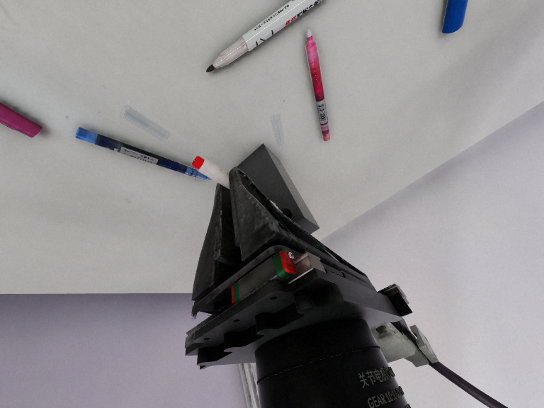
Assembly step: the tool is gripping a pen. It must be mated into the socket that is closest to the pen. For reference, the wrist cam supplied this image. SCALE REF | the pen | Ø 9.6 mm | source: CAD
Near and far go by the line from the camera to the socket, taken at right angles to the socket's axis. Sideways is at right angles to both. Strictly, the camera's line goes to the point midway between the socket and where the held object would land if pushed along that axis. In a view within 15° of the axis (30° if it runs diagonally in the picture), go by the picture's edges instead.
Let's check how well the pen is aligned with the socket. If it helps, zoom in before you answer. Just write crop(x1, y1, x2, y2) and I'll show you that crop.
crop(240, 160, 340, 260)
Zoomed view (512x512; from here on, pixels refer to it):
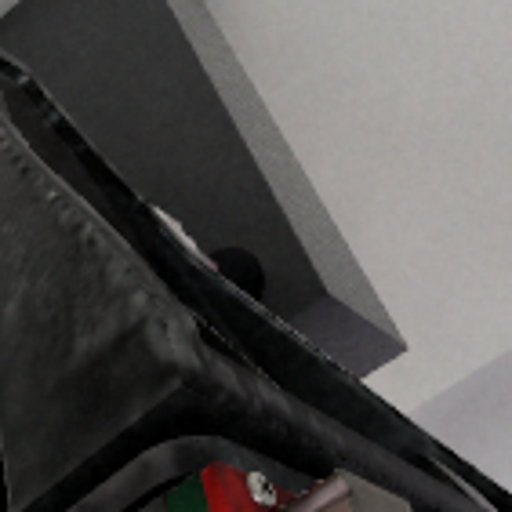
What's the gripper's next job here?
Tilt the pen's back end 15° towards the camera, pivoting on its leading end. Then guide it straight in.
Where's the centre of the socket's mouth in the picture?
(226, 287)
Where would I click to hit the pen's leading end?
(212, 276)
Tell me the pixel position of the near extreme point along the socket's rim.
(257, 306)
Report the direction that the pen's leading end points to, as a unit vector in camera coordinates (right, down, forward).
[0.69, 0.44, 0.57]
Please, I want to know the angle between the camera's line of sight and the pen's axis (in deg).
51
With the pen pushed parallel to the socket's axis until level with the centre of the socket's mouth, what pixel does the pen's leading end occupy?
(228, 286)
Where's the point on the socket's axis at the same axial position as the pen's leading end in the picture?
(209, 278)
